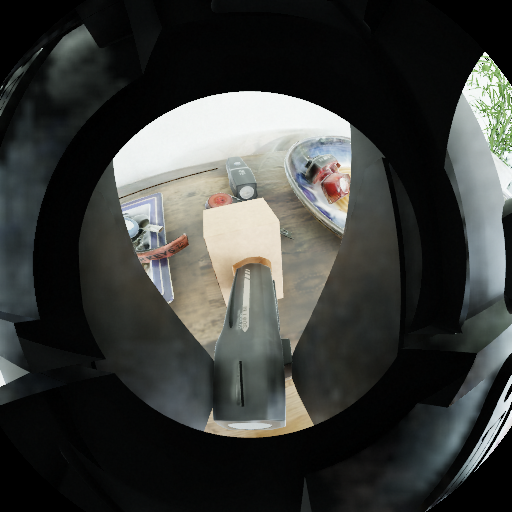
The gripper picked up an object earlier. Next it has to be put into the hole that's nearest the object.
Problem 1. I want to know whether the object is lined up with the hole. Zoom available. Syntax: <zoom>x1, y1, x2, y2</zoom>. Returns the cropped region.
<zoom>140, 220, 350, 430</zoom>
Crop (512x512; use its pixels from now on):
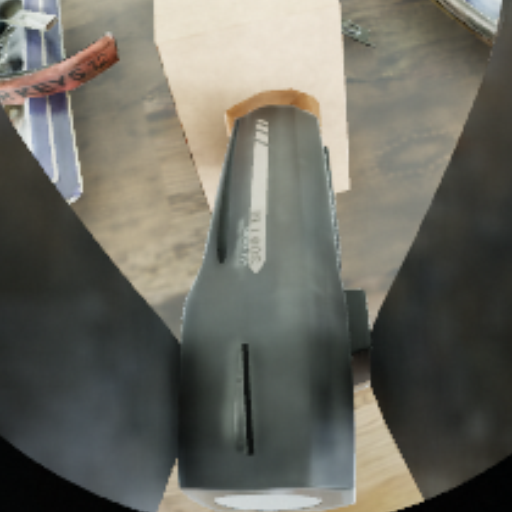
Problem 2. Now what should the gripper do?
Swing the object's tail end 12° right and 5° to the far side, pivoting on its leading end. Move the object 0.5 mm left and 0.8 mm to the far side. Then guide it straight in.
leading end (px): (277, 138)
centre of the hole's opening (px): (272, 130)
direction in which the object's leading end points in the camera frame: [-0.01, -0.57, 0.82]
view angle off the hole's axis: 42°
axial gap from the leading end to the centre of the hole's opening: 4.8 mm
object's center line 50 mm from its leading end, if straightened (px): (322, 276)
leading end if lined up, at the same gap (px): (275, 140)
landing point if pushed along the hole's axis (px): (273, 127)
